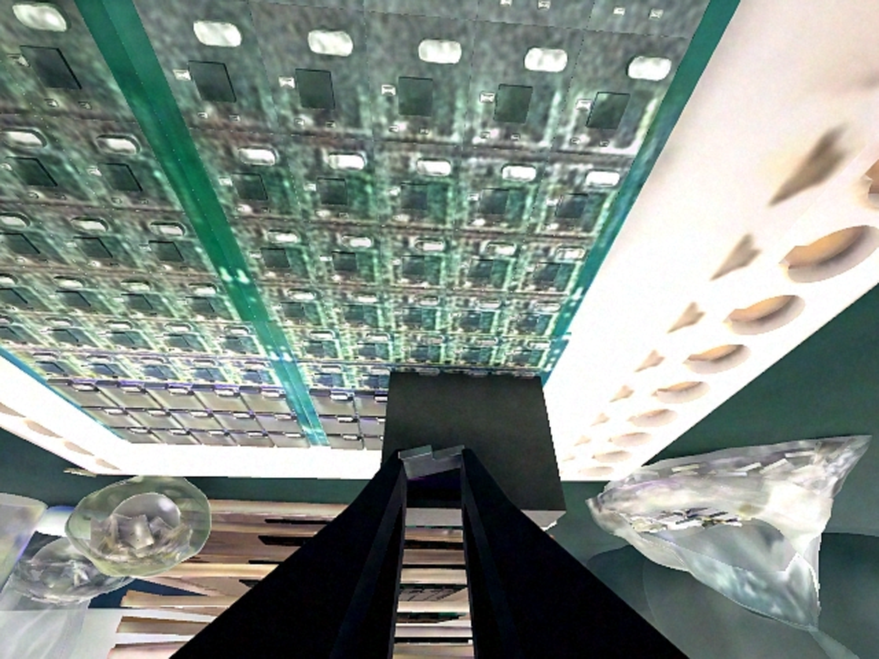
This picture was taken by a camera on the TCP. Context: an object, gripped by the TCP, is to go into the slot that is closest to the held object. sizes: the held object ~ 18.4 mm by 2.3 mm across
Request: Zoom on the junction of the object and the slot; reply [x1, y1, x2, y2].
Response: [350, 390, 500, 540]
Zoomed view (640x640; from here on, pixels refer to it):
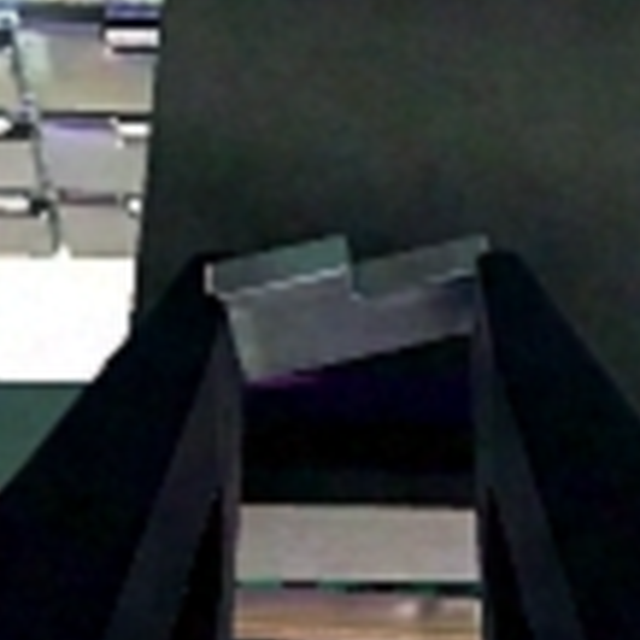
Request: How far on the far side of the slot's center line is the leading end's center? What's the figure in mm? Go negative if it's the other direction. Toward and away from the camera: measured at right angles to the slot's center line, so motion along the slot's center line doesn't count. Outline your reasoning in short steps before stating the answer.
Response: Leading end at (358, 341), slot at (380, 421)
Gap along the axis ≈ 11.4 mm
Pushed straight in, it lands at (351, 390)
Its miss has a component of 25.3 px further from the camera
Scale that way ≈ 13.29 px/mm
Offset = 25.3 / 13.29 = 1.9 mm
So: 1.9
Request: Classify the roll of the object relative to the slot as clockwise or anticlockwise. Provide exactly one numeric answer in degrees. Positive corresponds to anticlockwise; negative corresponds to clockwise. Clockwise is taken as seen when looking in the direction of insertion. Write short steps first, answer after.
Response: Across its leading end, its midline runs from (233, 370) to (480, 313)
Matched to the slot, that would run from (231, 340) to (484, 342)
So it's rolled about 13° anticlockwise
So: 13
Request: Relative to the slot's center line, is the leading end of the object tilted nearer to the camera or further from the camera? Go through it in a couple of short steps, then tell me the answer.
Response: If it were straight, the object would be seen about 19° from end-on
It's seen about 15° from end-on
Its tail end leans 19 - 15 = 4° nearer to the camera, so its leading end points further from the camera
So: Further
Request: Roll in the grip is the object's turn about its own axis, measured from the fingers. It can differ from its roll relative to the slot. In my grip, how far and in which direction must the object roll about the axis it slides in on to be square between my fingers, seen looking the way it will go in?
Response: 12° clockwise
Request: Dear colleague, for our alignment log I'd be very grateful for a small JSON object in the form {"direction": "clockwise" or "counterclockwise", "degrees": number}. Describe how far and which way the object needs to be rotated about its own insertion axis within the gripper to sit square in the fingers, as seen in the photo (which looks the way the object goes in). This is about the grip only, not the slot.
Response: {"direction": "clockwise", "degrees": 12}
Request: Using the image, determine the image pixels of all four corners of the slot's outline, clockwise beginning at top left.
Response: (236, 375), (523, 381), (527, 469), (231, 463)
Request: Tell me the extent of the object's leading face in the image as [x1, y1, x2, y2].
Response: [230, 297, 484, 386]
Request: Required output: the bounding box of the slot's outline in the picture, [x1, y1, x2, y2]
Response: [231, 375, 527, 469]
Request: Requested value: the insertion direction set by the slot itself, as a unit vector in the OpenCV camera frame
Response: [-0.06, 0.63, 0.78]
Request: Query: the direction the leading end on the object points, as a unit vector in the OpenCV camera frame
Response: [0.00, 0.58, 0.81]
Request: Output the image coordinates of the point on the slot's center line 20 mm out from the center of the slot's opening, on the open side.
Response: (396, 333)
